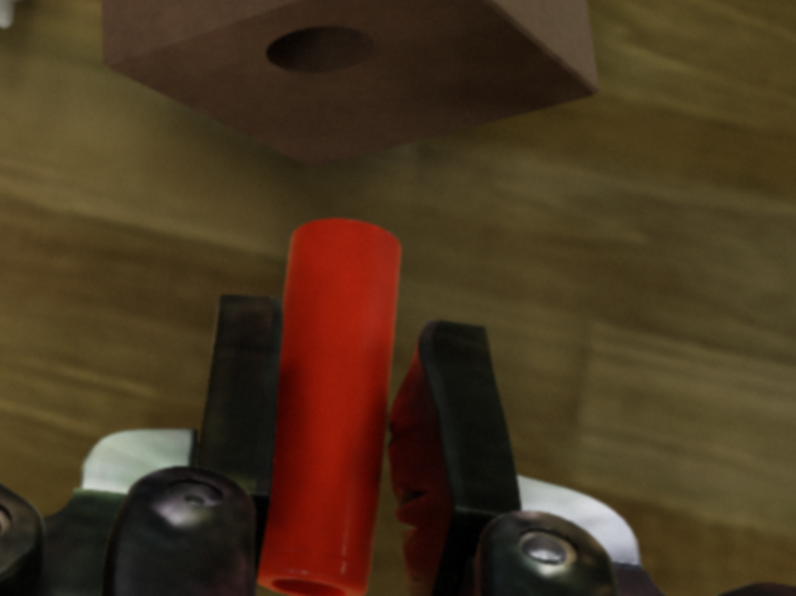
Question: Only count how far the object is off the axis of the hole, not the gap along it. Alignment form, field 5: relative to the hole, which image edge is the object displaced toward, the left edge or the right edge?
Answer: Right edge

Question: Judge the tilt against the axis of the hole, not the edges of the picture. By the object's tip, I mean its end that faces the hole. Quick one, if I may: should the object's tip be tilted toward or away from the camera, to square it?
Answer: Toward

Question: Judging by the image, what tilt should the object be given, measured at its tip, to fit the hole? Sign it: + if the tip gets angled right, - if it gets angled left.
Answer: -9.1°
